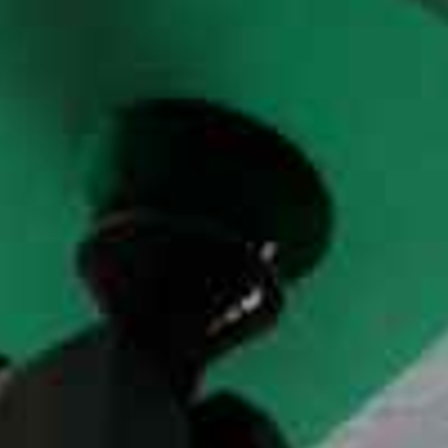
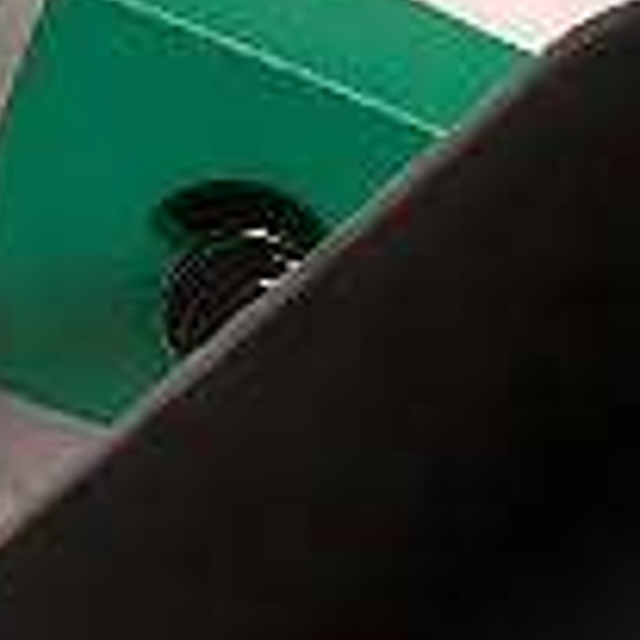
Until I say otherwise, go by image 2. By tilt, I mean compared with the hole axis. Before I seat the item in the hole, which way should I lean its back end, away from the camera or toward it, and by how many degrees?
Away from the camera, by 5 degrees.
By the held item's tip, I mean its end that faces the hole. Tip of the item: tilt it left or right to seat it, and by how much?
Right by 16°
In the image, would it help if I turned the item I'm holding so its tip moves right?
Yes
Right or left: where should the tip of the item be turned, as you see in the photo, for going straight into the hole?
right
